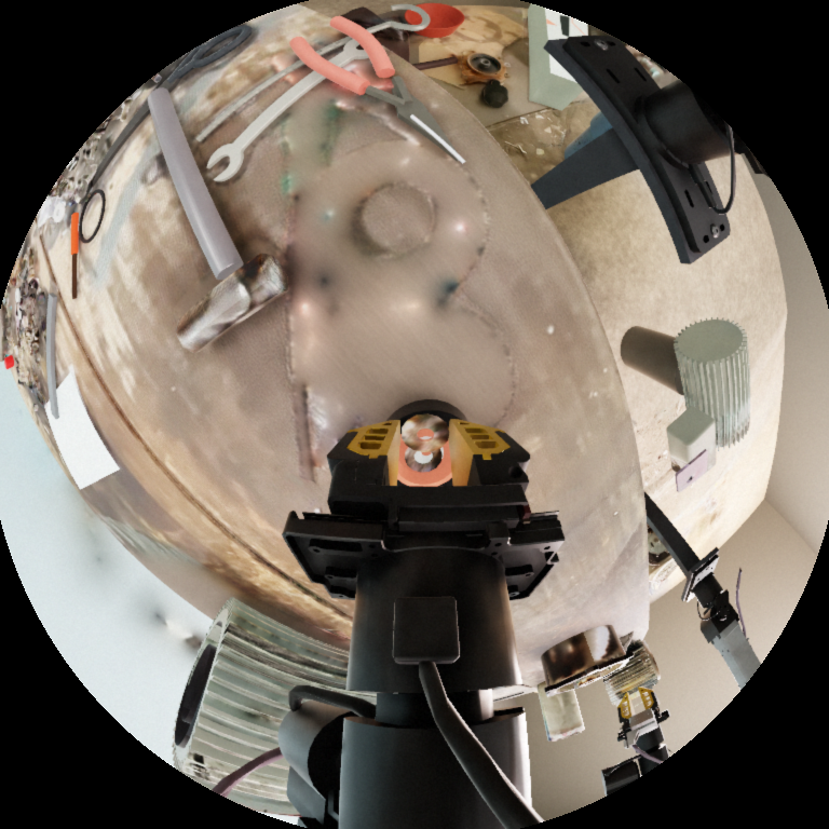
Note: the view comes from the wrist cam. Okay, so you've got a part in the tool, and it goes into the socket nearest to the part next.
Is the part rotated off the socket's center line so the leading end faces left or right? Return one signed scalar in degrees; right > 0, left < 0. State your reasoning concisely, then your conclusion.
Leading end at x=425, y=432
10 mm back along its center line: x=425, y=443
If it were straight, that would be at x=425, y=440
The difference has a component of 0.5 px left
At about 1.67 px/mm, that's 0.5 / 1.67 = 0.3 mm
Its rear end leans asin(0.3 / 10) = 2° that way, so its leading end points right
Answer: +2
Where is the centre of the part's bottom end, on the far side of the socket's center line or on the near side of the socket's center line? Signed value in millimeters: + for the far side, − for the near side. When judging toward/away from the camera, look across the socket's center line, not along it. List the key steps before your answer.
Leading end at x=425, y=432, socket at x=426, y=458
Gap along the axis ≈ 4.2 mm
Pushed straight in, it lands at x=425, y=429
Its miss has a component of 28.8 px to the near side
Scale that way ≈ 1.31 px/mm
Offset = 28.8 / 1.31 = 22.0 mm
Answer: -22.0
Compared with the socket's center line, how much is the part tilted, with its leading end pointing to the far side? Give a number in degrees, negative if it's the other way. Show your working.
If it were straight, the part would be seen about 28° from end-on
It's seen about 40° from end-on
Its rear end leans 40 - 28 = 12° to the far side, so its leading end points to the near side
Answer: -12
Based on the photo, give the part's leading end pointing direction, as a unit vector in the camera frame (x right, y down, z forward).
[0.00, -0.60, 0.80]
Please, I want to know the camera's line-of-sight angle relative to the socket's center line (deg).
33°
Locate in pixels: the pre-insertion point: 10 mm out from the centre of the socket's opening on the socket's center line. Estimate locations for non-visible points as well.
x=426, y=466
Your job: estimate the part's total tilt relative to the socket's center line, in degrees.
12°
